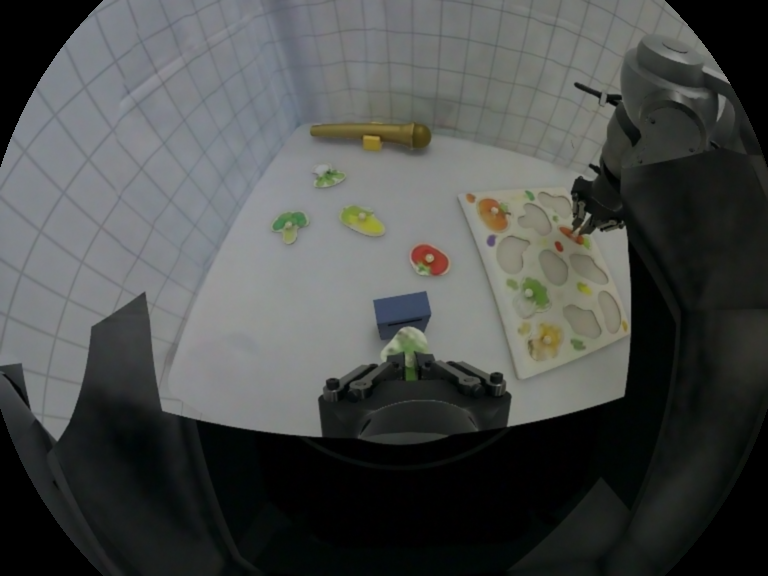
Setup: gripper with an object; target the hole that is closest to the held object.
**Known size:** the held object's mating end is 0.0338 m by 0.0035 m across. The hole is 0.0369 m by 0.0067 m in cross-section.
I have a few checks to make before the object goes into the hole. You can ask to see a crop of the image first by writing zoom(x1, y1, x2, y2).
zoom(350, 290, 450, 390)
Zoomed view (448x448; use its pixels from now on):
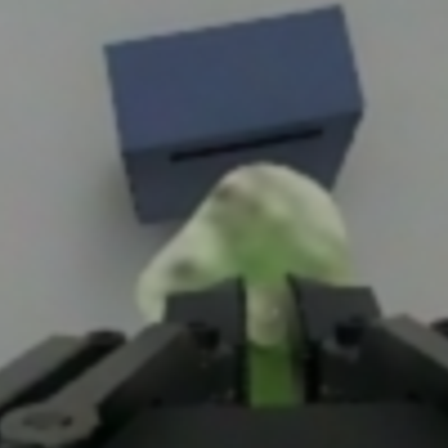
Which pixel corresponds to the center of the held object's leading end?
(252, 169)
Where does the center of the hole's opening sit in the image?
(245, 145)
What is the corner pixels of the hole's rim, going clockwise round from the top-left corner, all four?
(166, 155), (324, 127), (322, 135), (167, 162)
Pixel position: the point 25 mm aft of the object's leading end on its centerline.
(263, 268)
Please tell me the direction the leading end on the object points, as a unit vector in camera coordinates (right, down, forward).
[-0.04, -0.72, 0.70]
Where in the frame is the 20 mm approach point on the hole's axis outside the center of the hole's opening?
(261, 228)
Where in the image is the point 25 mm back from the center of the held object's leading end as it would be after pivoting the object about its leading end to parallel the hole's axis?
(274, 282)
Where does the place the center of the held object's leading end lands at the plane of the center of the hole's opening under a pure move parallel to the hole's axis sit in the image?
(243, 122)
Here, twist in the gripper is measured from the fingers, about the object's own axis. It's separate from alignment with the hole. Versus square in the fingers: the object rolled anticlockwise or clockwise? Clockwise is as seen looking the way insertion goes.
Anticlockwise
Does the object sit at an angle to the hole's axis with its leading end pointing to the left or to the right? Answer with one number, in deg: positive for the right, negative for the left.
4
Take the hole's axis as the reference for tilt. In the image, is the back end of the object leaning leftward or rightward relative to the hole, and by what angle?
Leftward, 4°
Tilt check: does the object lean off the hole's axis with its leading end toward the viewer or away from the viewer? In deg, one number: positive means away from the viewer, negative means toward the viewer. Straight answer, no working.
22
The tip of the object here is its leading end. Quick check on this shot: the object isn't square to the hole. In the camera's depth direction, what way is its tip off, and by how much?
Away from the camera, 22°
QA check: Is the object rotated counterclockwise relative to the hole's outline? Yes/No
Yes
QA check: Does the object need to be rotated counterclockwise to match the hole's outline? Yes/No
No
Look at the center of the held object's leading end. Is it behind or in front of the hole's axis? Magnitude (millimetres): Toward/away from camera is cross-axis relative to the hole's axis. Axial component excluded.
Unclear from this view: probably between 29 mm in front and 12 mm in front. I'd look again from closer, or from another side.
